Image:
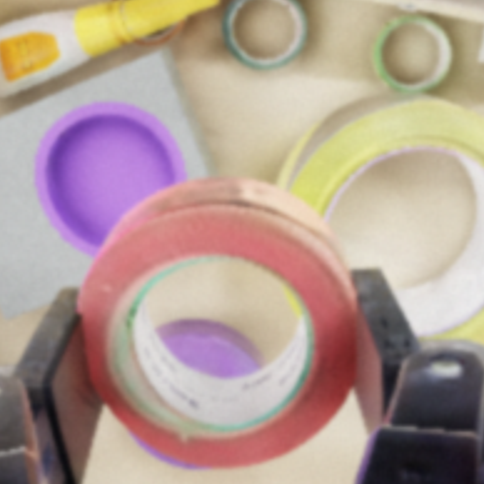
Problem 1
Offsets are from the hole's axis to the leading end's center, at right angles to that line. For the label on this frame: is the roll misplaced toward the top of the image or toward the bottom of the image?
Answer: Top
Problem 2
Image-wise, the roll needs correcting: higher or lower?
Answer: Lower
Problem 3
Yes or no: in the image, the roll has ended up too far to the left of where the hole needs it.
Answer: No
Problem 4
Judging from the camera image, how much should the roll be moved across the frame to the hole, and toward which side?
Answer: 55 mm toward the left
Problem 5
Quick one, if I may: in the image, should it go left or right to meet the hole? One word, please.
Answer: left
